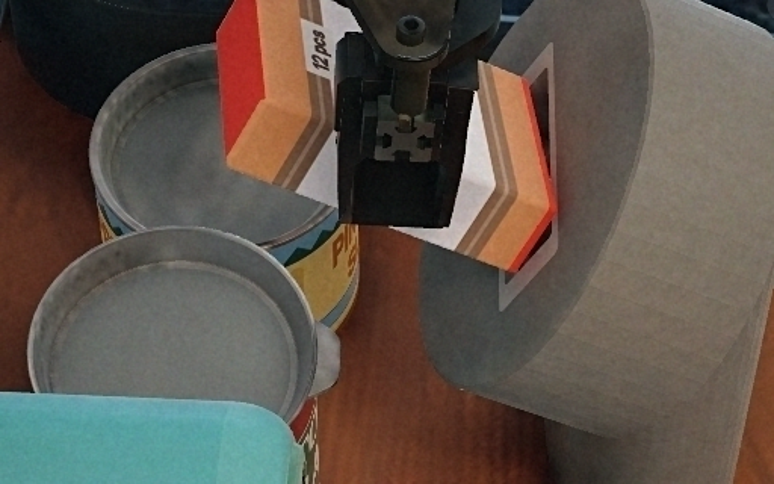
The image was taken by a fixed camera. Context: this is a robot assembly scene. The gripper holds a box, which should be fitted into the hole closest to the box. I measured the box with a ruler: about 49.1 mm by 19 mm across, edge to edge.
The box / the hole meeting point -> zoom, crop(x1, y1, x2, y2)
crop(190, 0, 630, 440)
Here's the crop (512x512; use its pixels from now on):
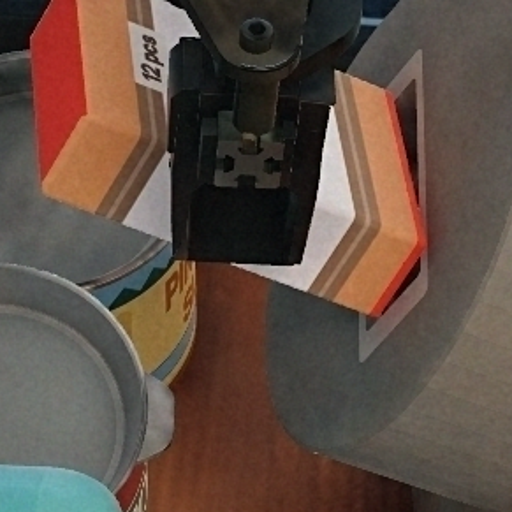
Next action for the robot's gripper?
Twist the box 14 deg clockwise, as seen from its back end. Then guide it straight in.
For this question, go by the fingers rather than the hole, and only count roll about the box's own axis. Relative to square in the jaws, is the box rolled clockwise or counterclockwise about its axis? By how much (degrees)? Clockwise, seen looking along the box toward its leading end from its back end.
counterclockwise, 8 deg
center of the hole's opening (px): [391, 202]
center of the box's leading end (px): [386, 203]
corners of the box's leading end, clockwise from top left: [394, 91], [431, 249], [378, 320], [346, 161]
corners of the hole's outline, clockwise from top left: [415, 76], [421, 277], [365, 332], [363, 133]
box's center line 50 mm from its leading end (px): [157, 114]
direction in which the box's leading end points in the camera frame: [0.87, 0.32, 0.38]
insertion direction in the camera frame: [0.87, 0.31, 0.37]
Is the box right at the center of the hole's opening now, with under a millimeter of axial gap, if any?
yes
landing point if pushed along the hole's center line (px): [389, 204]
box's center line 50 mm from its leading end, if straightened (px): [156, 116]
